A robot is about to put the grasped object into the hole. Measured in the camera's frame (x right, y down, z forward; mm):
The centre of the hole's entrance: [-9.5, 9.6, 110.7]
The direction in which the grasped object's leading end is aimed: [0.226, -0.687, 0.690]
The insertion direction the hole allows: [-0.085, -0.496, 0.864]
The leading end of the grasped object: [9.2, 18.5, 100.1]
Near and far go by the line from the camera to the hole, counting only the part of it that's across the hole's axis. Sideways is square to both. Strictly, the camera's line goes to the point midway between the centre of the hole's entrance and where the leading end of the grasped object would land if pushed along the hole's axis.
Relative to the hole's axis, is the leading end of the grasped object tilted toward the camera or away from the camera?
toward
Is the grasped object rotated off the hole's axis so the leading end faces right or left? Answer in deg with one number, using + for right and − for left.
19
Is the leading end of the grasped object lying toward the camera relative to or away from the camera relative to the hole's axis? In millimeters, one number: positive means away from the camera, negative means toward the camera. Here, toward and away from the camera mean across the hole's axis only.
4.3
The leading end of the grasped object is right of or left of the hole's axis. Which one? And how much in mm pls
right, 17.1 mm
